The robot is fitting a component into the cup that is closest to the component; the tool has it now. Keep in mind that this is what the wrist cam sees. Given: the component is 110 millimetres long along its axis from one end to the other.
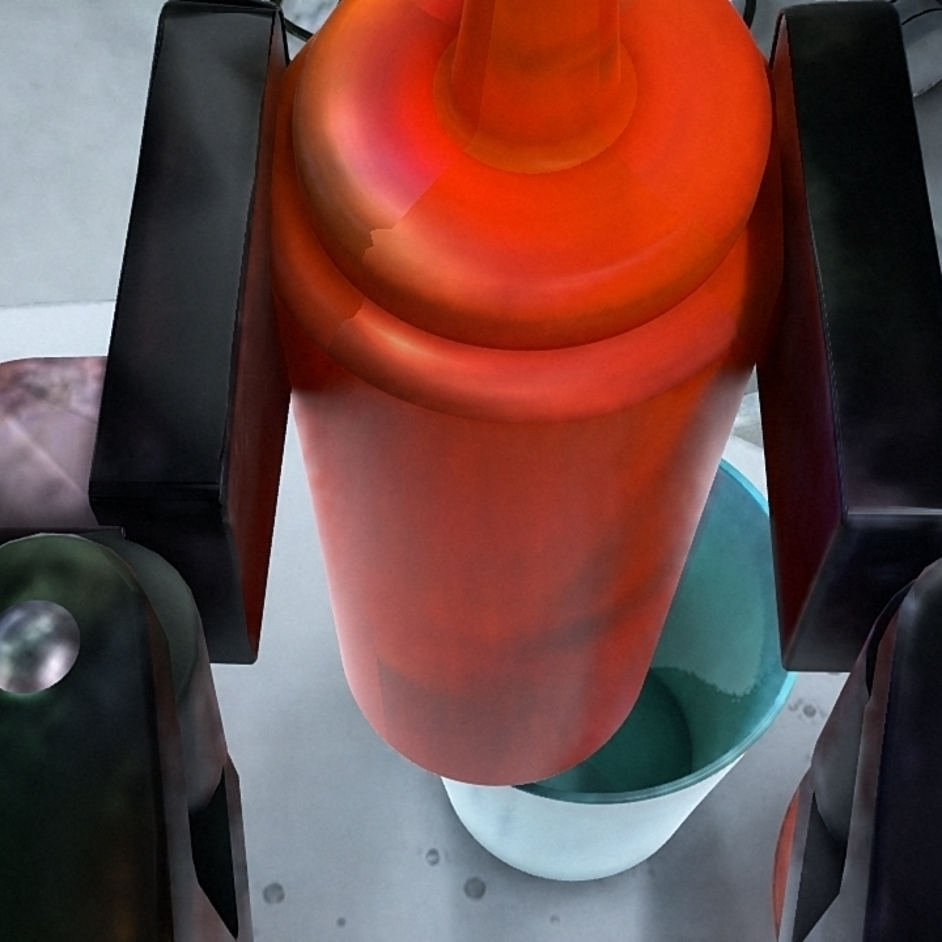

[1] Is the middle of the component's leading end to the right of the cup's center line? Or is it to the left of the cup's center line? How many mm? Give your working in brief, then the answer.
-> Leading end at (494,634), cup at (593,598)
Gap along the axis ≈ 4.2 mm
Pushed straight in, it lands at (494,647)
Its miss has a component of 94.4 px left
Scale that way ≈ 8.86 px/mm
Offset = 94.4 / 8.86 = 10.7 mm
=> Left, 10.7 mm

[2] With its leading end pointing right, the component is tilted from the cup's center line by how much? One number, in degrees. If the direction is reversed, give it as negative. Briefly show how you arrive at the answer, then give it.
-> Leading end at (494,634)
50 mm back along its center line: (521,464)
If it were straight, that would be at (494,419)
The difference has a component of 31.4 px right
At about 12.29 px/mm, that's 31.4 / 12.29 = 2.6 mm
Its upper end leans asin(2.6 / 50) = 3° that way, so its leading end points left
=> -3

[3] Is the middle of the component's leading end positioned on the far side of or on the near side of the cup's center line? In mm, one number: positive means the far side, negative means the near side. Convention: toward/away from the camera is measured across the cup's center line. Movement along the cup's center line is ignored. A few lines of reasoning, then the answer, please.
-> Leading end at (494,634), cup at (593,598)
Gap along the axis ≈ 4.2 mm
Pushed straight in, it lands at (494,647)
Its miss has a component of 57.1 px to the near side
Scale that way ≈ 8.27 px/mm
Offset = 57.1 / 8.27 = 6.9 mm
=> -6.9

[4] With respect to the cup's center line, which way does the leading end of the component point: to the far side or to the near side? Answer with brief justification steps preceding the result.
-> Leading end at (494,634)
50 mm back along its center line: (521,464)
If it were straight, that would be at (494,419)
The difference has a component of 41.9 px to the near side
At about 10.9 px/mm, that's 41.9 / 10.9 = 3.8 mm
Its upper end leans asin(3.8 / 50) = 4° that way, so its leading end points to the far side
=> Far side

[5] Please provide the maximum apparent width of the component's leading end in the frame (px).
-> 308 px

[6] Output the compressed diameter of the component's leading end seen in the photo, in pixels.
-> 296 px

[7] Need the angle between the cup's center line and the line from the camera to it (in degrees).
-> 22°

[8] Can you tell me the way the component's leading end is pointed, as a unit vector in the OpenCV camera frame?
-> [0.00, 0.37, 0.93]
